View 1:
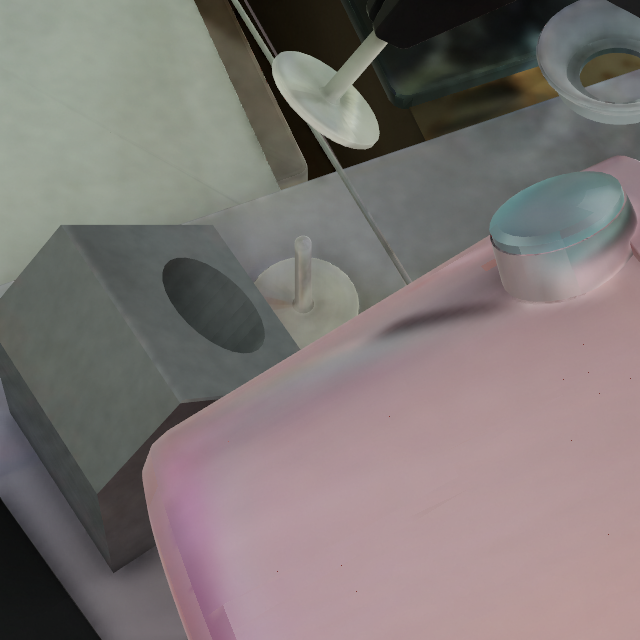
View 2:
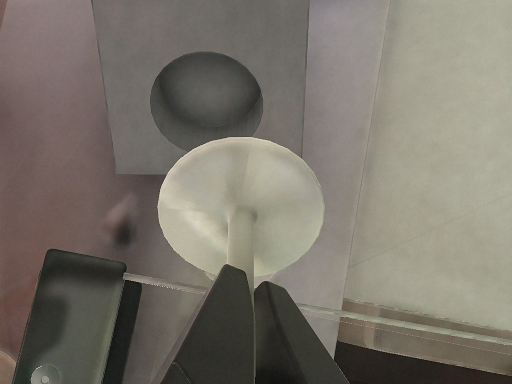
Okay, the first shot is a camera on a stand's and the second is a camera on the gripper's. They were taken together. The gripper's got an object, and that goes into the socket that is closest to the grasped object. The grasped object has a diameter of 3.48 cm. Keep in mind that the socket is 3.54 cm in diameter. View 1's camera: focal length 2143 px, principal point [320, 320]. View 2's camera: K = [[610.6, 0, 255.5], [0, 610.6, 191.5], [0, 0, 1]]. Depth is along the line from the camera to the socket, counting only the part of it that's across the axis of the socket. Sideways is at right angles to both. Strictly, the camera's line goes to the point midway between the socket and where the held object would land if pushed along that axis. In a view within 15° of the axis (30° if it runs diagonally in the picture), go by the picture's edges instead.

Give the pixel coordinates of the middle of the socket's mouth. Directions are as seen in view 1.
[214, 304]

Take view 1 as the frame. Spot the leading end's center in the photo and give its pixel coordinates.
[323, 102]

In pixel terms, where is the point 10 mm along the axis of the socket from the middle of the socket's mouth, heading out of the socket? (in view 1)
[235, 281]

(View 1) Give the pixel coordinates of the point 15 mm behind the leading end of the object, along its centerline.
[357, 63]

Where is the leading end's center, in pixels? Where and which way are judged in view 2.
[241, 209]

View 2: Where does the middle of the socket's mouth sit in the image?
[206, 106]

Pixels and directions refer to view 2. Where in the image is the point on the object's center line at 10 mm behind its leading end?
[240, 237]

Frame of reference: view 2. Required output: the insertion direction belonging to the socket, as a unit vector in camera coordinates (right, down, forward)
[0.00, -0.54, 0.84]

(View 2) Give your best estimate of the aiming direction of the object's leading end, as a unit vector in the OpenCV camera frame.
[-0.01, -0.54, 0.84]

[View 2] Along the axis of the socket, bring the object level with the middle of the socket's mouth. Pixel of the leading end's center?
[245, 82]

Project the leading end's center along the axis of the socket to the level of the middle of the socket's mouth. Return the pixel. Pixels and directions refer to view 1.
[174, 273]

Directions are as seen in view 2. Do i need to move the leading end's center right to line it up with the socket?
No

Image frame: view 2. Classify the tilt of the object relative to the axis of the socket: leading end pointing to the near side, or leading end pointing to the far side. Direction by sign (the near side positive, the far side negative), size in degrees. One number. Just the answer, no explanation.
0

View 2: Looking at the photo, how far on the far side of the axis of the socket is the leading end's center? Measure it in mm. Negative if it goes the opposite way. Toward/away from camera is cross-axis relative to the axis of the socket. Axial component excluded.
-9.1

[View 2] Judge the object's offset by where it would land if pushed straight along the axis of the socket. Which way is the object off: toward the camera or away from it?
Toward the camera, 9.1 mm.
